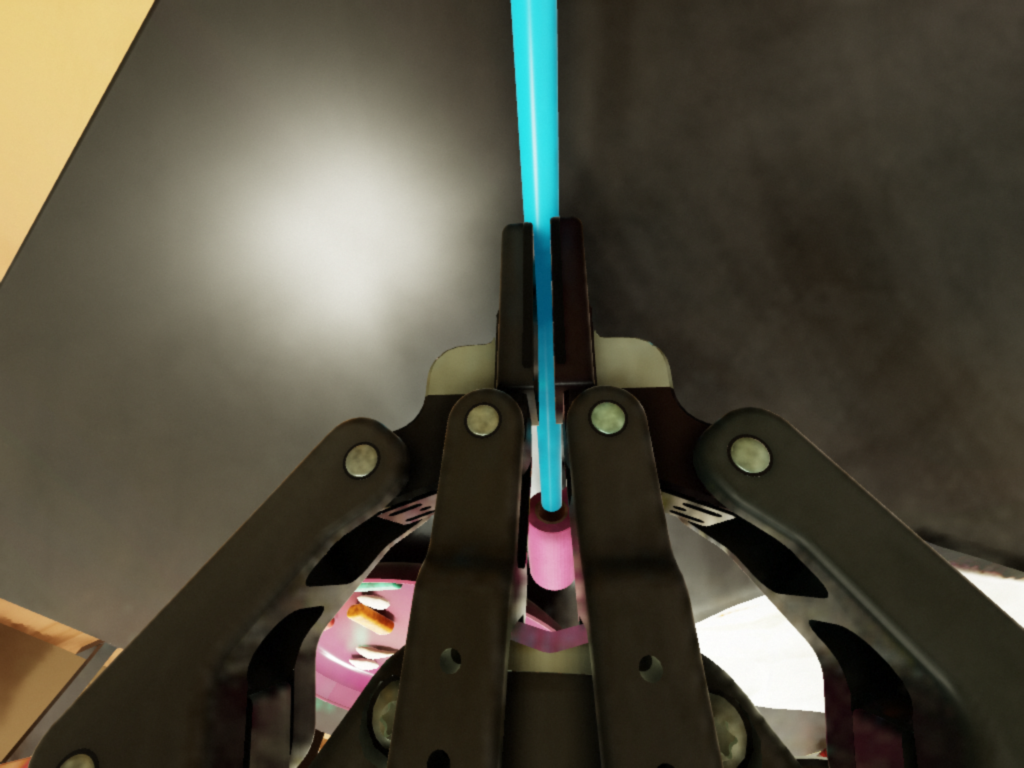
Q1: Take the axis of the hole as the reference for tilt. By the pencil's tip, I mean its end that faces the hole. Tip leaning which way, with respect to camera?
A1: Away from the camera.
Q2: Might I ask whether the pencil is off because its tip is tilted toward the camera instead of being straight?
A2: No
